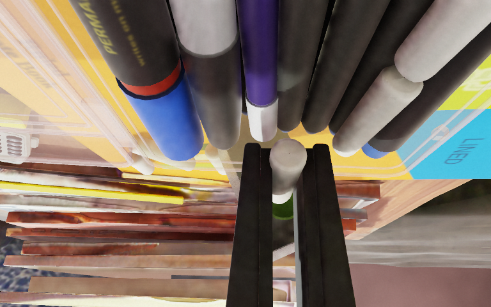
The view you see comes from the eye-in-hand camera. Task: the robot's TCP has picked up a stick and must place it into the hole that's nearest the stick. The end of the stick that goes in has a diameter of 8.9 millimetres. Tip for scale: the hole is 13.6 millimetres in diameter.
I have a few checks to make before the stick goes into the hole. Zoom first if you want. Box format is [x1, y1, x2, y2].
[220, 120, 320, 220]
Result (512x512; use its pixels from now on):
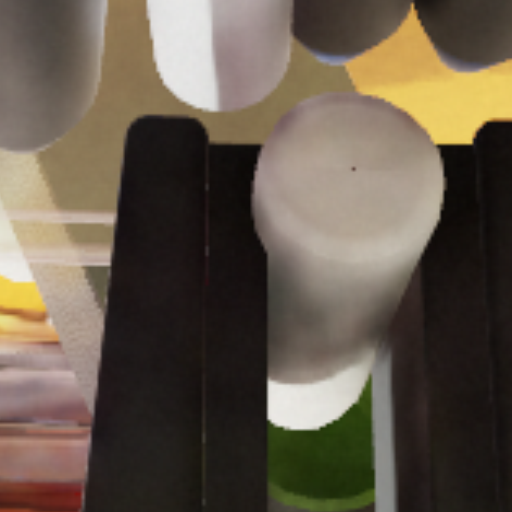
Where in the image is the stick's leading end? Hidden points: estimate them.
(299,369)
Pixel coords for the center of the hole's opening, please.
(324,397)
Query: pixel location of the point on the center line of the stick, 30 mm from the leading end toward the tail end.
(342,215)
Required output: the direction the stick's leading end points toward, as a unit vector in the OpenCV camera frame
[0.01, 0.35, 0.94]
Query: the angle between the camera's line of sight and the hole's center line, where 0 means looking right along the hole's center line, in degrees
15°
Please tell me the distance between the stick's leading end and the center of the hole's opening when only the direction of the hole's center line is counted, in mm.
5 mm
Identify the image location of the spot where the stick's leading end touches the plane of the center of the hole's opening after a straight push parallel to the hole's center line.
(293,390)
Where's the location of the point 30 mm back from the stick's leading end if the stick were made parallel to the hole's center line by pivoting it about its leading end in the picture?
(344,213)
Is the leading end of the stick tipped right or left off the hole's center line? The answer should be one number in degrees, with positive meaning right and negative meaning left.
0
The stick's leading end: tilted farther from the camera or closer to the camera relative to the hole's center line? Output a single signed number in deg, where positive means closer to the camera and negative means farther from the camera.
0
